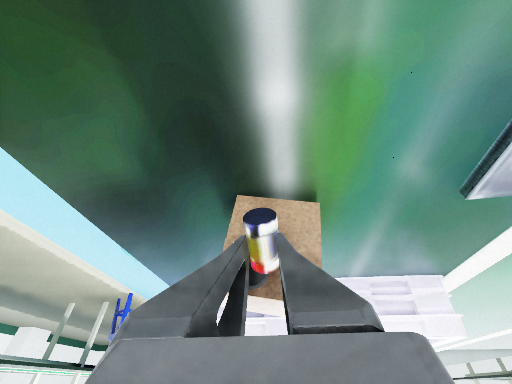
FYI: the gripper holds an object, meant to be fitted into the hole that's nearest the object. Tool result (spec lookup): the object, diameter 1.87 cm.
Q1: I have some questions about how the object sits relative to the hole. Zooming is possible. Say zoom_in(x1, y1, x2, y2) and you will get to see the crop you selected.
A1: zoom_in(190, 180, 310, 300)
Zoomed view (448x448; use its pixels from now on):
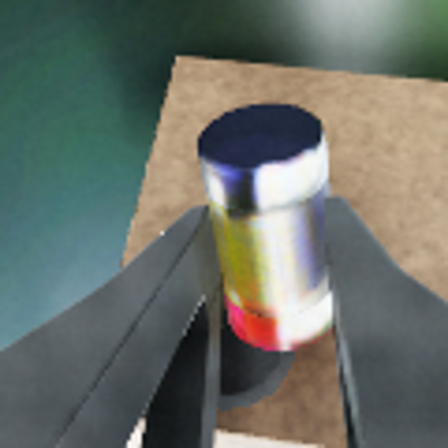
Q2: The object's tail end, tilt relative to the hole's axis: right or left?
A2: Left
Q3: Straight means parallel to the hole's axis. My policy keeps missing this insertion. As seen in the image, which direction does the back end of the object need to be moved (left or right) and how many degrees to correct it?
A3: Right, 4 degrees
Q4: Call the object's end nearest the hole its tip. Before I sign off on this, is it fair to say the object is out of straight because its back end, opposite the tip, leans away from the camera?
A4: Yes
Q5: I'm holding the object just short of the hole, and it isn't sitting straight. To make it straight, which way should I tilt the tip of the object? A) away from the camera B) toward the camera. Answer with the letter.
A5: A
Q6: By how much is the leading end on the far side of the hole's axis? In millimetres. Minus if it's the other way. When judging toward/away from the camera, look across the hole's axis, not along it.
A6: 0.7
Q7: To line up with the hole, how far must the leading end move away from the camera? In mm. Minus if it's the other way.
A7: -0.7
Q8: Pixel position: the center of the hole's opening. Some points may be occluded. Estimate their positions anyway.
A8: (227, 336)
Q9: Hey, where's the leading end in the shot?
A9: (285, 309)
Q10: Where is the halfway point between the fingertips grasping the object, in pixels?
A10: (271, 234)
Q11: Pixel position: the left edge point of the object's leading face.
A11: (228, 316)
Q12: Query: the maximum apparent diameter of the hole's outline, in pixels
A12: 116 px
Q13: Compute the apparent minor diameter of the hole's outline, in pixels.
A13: 111 px
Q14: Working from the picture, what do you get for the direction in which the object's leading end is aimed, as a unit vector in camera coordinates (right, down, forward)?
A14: [0.13, 0.90, 0.43]
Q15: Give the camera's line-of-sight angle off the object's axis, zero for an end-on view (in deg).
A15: 47°
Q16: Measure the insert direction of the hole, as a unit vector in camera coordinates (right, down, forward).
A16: [0.04, 0.65, 0.76]
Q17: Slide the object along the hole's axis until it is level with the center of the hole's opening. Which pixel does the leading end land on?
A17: (285, 328)
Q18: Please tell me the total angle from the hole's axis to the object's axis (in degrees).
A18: 24°
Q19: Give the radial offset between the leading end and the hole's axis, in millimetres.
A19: 9.9 mm
